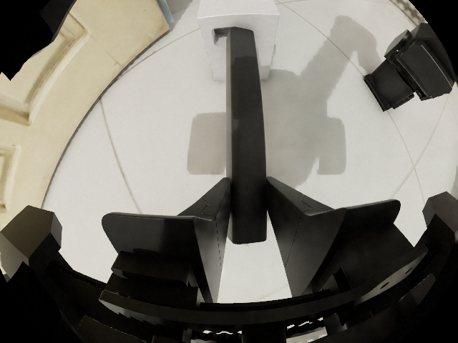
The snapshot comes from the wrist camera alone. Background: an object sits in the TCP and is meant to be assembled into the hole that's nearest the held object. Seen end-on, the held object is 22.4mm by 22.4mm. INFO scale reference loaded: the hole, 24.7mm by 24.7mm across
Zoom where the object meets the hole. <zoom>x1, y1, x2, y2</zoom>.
<zoom>190, 10, 290, 110</zoom>
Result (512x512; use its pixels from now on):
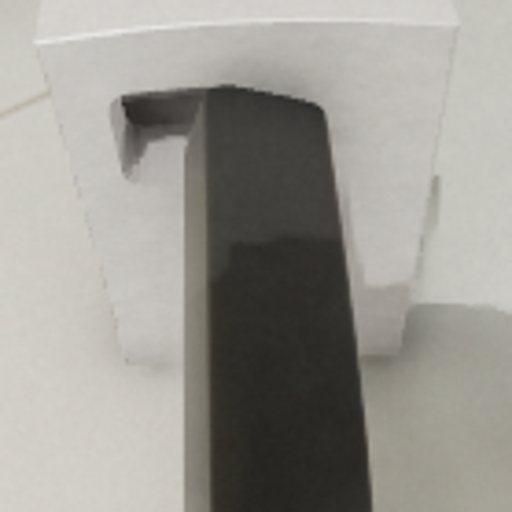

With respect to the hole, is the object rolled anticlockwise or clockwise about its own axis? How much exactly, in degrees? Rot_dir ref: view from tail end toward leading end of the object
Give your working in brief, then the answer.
Across its leading end, its midline runs from [192, 124] to [311, 146]
Matched to the hole, that would run from [191, 137] to [315, 133]
So it's rolled about 18° clockwise
Final answer: Clockwise, 18°

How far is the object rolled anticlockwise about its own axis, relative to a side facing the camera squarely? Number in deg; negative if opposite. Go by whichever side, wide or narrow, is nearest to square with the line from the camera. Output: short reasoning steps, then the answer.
Across its leading end, its midline runs from [192, 124] to [311, 146]
Square to the camera, that would run from [191, 138] to [315, 132]
So it's rolled about 19° clockwise
Final answer: -19

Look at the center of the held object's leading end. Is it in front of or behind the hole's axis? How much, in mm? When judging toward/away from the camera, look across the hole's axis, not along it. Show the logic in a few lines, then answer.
Leading end at [253, 134], hole at [181, 137]
Gap along the axis ≈ 2.9 mm
Pushed straight in, it lands at [252, 125]
Its miss has a component of 8.4 px toward the viewer
Scale that way ≈ 3.78 px/mm
Offset = 8.4 / 3.78 = 2.2 mm
Final answer: In front, 2.2 mm

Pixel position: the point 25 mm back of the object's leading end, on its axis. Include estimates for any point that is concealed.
[259, 220]

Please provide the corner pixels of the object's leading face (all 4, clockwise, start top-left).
[207, 79], [332, 104], [293, 185], [179, 165]

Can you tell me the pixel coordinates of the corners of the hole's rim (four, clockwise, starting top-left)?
[104, 96], [245, 84], [250, 177], [125, 186]

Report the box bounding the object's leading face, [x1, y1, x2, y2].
[179, 79, 332, 185]

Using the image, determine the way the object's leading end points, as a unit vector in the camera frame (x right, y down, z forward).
[-0.01, -0.99, 0.11]

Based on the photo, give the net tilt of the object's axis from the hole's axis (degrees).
1°
